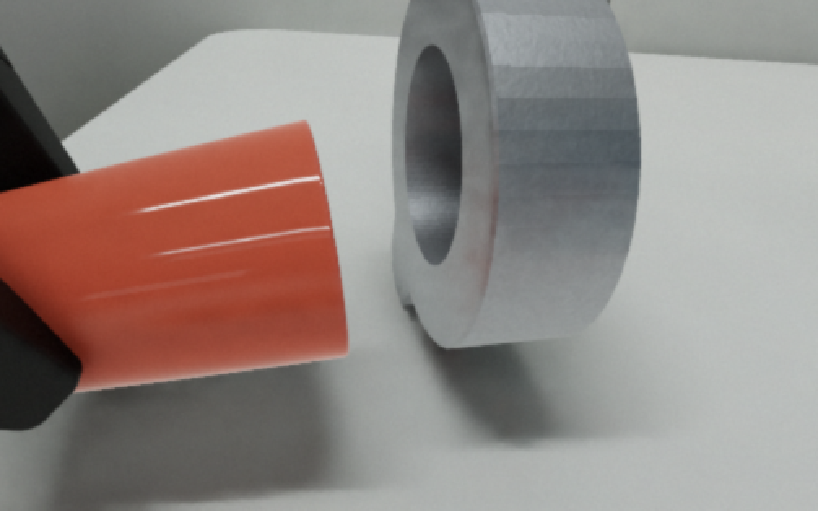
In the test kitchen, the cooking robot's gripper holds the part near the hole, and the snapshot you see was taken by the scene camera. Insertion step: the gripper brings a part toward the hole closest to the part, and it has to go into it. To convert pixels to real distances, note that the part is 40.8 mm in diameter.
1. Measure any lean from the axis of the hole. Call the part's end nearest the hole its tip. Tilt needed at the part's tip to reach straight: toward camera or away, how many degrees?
Away, 2°
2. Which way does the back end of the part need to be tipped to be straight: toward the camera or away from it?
The back end needs to be tipped toward the camera.
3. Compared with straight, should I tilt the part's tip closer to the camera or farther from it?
Farther from the camera.
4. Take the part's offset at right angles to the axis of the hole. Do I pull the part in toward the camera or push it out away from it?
Push it out away from the camera, 17 mm.
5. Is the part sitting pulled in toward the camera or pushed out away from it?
Pulled in toward the camera, 17 mm.
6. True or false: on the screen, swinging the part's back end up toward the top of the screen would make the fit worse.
False
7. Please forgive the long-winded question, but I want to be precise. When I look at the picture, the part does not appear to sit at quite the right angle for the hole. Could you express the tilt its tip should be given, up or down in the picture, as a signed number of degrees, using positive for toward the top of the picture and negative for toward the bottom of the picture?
-8°
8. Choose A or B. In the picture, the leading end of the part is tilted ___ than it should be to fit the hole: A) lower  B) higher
B
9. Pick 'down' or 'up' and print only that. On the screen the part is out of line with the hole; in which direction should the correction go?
up
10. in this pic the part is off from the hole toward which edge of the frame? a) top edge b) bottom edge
b
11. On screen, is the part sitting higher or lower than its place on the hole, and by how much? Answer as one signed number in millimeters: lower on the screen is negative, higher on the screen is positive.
-15 mm
